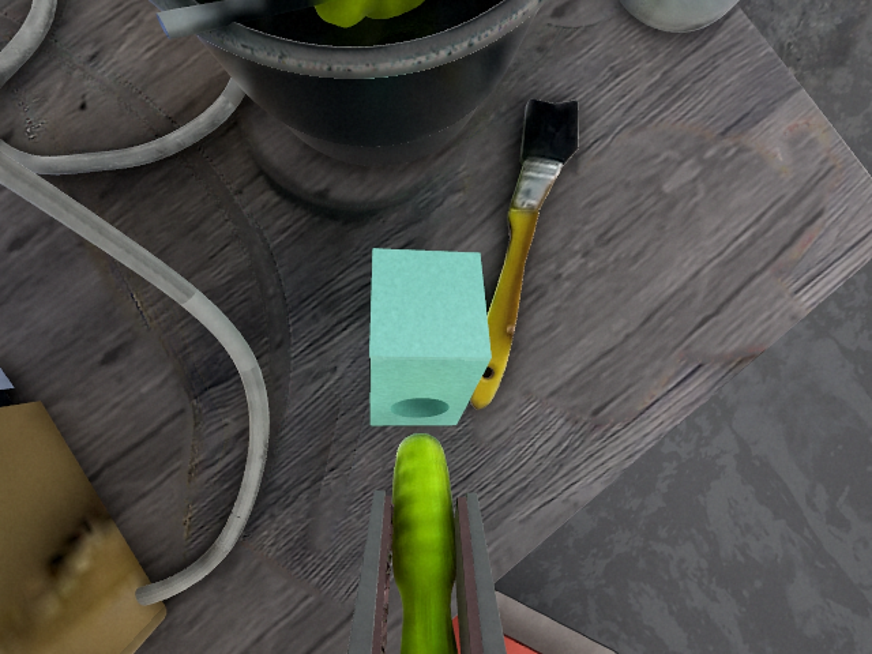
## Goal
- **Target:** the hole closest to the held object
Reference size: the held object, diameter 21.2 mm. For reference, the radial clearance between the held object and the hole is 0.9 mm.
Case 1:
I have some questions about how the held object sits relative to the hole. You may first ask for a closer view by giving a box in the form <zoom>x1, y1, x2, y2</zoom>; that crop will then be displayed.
<zoom>200, 274, 580, 654</zoom>
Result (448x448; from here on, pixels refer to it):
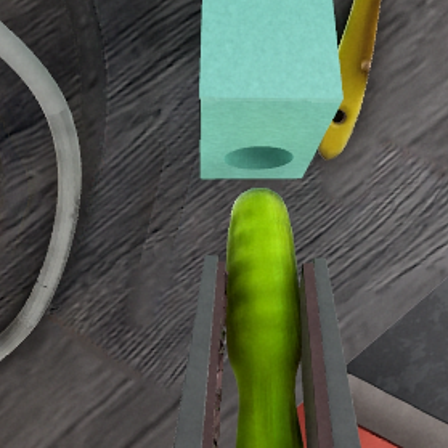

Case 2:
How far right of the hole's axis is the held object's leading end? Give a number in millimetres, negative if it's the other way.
-0.4

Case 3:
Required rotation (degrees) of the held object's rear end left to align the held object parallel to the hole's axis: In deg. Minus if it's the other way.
1

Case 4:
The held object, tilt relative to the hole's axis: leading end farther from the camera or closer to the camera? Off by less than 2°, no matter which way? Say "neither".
Farther

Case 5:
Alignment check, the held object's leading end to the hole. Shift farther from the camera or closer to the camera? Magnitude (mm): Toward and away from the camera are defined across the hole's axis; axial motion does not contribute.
3.0 mm closer

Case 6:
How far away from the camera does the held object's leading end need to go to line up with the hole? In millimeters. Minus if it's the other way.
-3.0

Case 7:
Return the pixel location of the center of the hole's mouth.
(258, 158)

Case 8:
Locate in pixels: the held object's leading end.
(258, 194)

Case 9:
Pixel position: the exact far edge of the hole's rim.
(258, 169)

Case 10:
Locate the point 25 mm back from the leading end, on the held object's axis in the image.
(261, 270)

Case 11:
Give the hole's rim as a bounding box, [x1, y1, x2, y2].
[223, 146, 293, 169]

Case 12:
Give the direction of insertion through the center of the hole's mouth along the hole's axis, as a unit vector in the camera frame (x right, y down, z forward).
[-0.04, -0.88, 0.48]

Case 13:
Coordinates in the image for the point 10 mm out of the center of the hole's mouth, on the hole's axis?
(259, 188)

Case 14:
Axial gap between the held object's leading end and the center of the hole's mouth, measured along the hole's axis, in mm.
11.2 mm

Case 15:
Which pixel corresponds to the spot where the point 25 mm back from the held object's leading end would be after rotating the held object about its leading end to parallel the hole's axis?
(260, 276)

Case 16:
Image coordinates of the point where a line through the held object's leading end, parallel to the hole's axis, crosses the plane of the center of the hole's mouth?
(257, 161)
